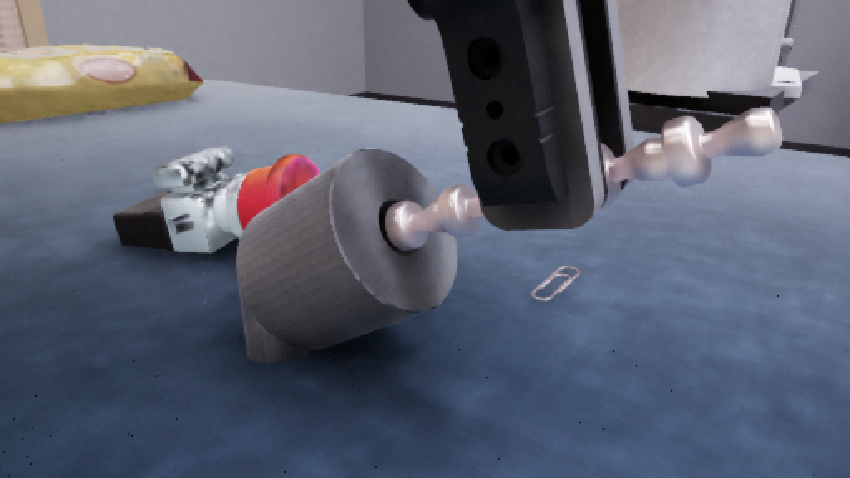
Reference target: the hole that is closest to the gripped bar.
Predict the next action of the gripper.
Tilt the gripped bar's back end 9 degrees up in the image and 3 degrees away from the camera, pivoting on its leading end. Shift the gripped bar 3 mm away from the camera. Then slide it straight in.
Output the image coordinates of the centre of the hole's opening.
(400, 227)
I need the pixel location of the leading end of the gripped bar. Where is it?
(400, 227)
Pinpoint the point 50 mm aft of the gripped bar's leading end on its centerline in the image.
(598, 174)
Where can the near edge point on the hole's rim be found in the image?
(382, 236)
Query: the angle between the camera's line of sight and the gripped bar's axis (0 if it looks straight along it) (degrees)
48 degrees
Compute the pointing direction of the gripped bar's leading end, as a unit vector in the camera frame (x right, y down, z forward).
[-0.75, 0.18, 0.64]
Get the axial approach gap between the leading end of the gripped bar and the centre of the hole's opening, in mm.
2 mm
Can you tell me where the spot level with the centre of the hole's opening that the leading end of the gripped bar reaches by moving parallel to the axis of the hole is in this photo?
(393, 230)
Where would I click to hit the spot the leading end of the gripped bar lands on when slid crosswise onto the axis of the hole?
(407, 224)
